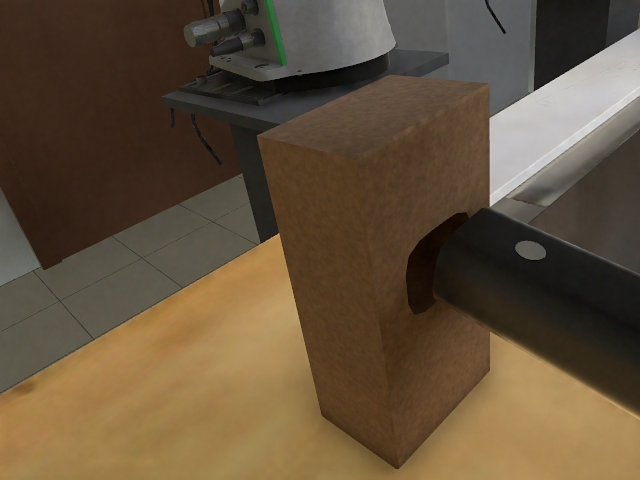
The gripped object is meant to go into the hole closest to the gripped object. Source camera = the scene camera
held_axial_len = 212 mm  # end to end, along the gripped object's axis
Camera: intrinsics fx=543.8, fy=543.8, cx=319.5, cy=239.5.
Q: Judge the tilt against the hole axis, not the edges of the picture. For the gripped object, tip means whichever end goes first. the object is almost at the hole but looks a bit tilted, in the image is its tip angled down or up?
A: its tip is angled up.

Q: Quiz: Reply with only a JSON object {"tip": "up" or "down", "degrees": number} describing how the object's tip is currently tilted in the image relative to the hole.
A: {"tip": "up", "degrees": 7.7}

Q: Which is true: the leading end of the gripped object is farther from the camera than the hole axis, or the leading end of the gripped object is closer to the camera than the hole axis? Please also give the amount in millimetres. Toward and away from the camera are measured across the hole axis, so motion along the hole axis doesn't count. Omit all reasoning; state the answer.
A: 4 mm farther

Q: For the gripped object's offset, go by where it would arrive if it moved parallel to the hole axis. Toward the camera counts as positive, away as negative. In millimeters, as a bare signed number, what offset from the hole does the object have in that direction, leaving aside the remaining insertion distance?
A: -4
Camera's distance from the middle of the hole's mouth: 14.4 cm
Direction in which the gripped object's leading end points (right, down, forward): [-0.70, -0.42, 0.57]
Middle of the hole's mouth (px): (440, 262)
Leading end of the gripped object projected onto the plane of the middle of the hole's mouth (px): (454, 249)
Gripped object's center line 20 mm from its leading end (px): (530, 286)

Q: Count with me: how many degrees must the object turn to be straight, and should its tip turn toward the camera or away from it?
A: 6.5 degrees, away from the camera.

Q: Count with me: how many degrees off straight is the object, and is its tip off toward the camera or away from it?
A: 6.5 degrees, toward the camera.
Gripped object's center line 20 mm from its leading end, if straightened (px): (531, 275)
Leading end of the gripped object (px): (459, 251)
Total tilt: 10.1 degrees
